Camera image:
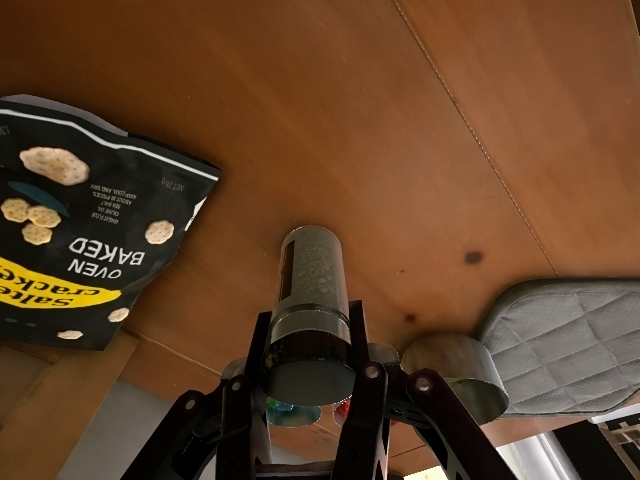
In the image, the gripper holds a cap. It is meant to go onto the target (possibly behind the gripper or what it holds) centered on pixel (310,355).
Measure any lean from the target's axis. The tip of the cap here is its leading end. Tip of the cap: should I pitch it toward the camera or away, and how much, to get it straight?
Away, 4°

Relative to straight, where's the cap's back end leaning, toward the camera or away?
It's leaning away from the camera.

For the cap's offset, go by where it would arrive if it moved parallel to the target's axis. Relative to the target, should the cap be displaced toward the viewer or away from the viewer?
Away from the viewer

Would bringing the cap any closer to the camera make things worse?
Yes
